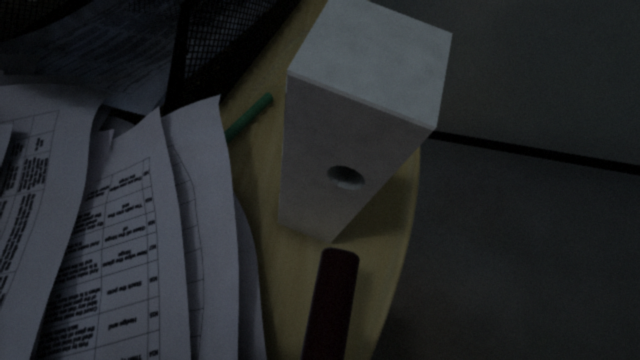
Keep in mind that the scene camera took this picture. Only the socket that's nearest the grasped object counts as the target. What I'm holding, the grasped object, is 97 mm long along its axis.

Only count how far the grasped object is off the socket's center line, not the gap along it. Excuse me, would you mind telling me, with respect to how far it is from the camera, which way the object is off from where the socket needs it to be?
Too near the camera
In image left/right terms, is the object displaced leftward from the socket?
No
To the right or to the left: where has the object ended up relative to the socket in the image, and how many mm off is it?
To the right, 5.3 mm
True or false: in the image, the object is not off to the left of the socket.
True
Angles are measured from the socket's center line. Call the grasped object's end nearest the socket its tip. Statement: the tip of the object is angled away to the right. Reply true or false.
false
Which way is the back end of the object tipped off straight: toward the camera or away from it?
The back end is tipped away from the camera.
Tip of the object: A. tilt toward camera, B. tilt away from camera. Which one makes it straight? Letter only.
B
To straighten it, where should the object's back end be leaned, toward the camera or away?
It should be leaned toward the camera.
